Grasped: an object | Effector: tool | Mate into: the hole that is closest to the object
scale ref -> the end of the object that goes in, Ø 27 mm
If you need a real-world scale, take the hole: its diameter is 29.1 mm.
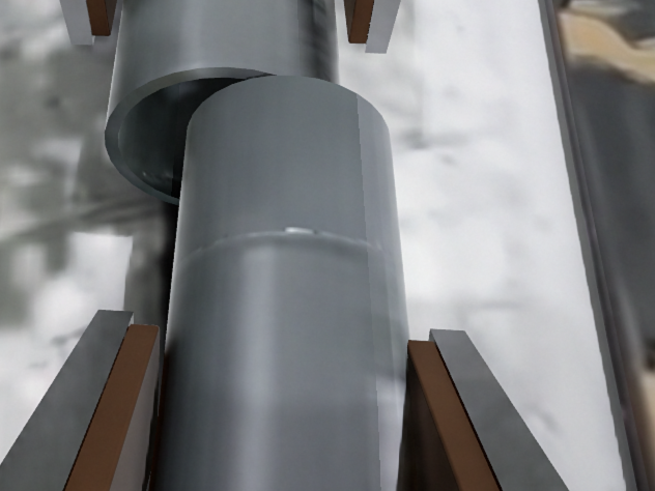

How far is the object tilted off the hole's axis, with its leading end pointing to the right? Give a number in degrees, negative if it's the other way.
3
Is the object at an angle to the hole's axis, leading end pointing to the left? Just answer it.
no
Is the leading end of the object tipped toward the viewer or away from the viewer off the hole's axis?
away
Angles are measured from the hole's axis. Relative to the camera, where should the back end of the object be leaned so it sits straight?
Away from the camera
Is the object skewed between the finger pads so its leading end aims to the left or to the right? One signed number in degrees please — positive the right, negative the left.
0
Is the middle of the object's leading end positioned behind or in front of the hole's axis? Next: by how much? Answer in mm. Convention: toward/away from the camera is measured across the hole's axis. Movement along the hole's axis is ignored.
in front, 3.8 mm
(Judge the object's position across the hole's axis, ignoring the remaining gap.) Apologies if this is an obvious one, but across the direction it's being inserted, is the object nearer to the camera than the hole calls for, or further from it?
nearer
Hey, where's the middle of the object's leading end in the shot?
[288, 146]
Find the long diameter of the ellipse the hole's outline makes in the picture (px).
212 px
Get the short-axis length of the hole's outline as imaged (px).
127 px
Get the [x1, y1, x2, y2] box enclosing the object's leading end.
[186, 74, 390, 203]
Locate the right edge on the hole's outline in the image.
[332, 147]
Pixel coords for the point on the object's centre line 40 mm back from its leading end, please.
[275, 453]
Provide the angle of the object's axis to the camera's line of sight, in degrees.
51 deg
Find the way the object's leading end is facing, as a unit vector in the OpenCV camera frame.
[0.05, -0.82, 0.58]
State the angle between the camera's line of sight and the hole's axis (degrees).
54 deg
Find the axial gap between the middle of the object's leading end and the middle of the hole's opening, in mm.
2.7 mm
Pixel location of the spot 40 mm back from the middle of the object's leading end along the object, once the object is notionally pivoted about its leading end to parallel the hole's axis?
[296, 457]
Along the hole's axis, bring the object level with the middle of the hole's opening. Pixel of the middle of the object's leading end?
[287, 129]
